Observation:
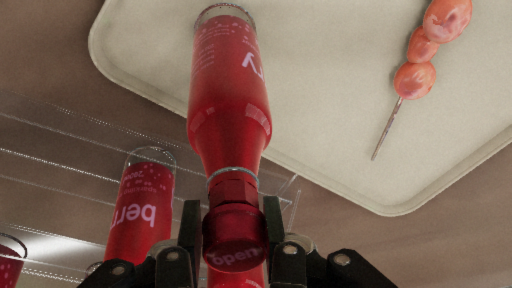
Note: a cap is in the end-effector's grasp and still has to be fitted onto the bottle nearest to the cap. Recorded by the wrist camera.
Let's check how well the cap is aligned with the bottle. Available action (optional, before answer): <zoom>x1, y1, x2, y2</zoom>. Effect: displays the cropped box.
<zoom>190, 180, 290, 280</zoom>
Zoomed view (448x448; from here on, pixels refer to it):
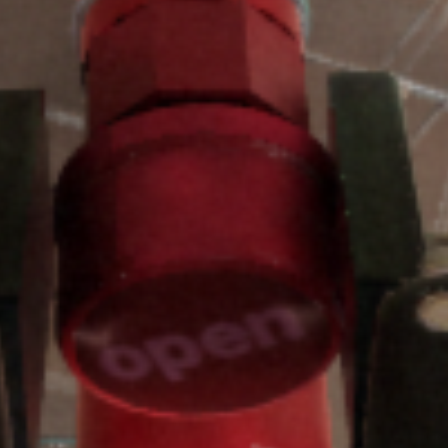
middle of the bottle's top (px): (197, 163)
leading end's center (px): (198, 197)
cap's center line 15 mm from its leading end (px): (202, 324)
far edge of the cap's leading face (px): (202, 281)
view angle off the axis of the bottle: 51°
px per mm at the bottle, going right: 9.8
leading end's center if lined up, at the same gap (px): (198, 186)
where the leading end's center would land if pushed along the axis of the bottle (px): (197, 174)
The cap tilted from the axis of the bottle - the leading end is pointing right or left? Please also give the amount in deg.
right, 1°
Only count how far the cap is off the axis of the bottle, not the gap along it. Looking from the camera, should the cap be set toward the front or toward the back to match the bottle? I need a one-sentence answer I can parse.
It should be set toward the front.
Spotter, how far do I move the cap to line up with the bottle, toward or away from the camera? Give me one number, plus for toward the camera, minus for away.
+2 mm
